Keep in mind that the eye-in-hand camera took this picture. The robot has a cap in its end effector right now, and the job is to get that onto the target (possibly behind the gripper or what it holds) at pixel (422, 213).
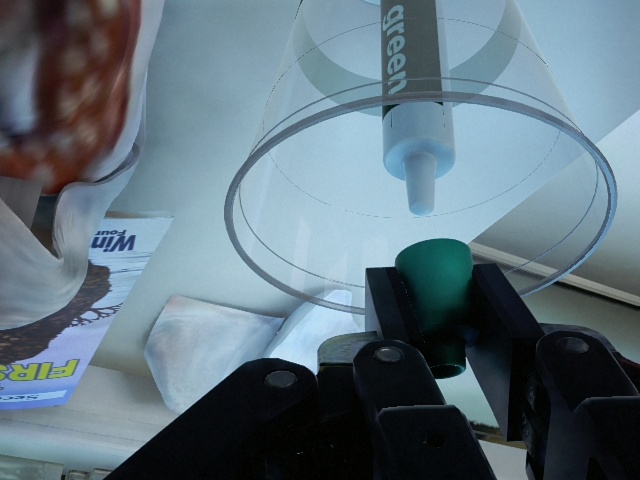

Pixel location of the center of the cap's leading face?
[432, 255]
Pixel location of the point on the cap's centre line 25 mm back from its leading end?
[441, 360]
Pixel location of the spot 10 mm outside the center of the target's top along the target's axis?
[424, 249]
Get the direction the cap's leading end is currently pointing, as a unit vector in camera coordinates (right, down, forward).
[-0.01, -0.88, 0.48]
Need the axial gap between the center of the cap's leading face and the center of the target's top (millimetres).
11.7 mm
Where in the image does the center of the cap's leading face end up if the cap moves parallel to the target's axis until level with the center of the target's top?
[429, 212]
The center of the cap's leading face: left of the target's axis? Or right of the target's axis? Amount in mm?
right, 1.6 mm
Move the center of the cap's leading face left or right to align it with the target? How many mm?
left, 1.6 mm
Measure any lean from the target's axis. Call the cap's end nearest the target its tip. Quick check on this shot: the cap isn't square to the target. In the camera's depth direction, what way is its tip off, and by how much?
Toward the camera, 4°
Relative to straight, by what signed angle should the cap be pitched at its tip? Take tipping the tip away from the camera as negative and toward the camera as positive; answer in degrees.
-4°
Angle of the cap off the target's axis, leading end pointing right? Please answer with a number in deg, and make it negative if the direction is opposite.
-1
